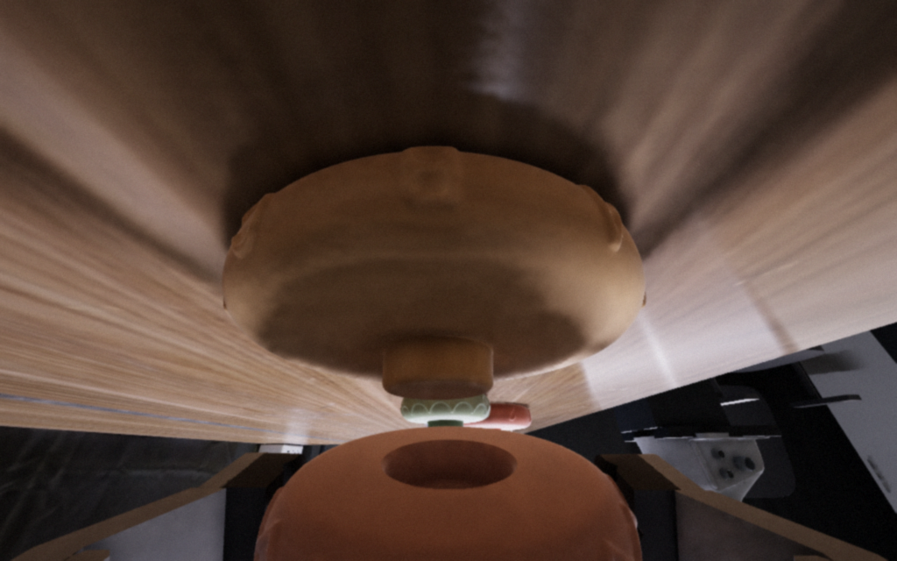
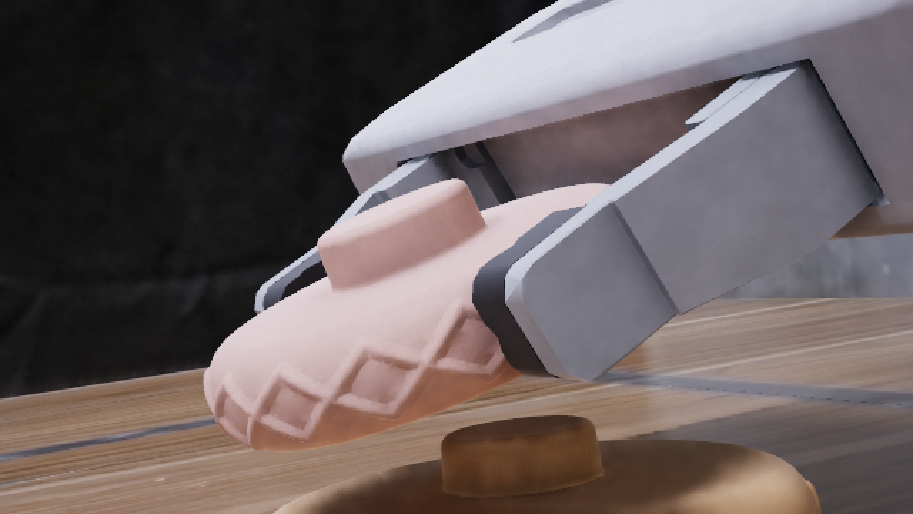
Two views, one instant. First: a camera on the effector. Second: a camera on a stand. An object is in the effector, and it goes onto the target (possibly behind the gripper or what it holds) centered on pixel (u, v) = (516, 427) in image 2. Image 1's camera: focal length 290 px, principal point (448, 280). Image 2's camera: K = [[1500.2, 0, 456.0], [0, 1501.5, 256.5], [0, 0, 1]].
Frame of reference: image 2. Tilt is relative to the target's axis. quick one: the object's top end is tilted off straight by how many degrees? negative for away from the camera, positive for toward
+7°
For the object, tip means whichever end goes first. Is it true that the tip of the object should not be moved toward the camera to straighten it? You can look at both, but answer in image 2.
No
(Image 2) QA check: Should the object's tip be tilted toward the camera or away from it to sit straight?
The tip should be tilted 7° toward the camera.
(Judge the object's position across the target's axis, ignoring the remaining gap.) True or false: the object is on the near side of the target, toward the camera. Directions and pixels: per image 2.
True
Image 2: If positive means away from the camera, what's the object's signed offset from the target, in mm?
-7.1 mm
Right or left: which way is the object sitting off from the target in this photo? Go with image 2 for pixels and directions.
left
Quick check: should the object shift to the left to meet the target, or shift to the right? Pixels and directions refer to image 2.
It should shift to the right.
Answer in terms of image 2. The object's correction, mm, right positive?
9.2 mm
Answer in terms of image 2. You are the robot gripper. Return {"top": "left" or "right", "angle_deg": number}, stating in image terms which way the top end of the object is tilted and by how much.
{"top": "left", "angle_deg": 16}
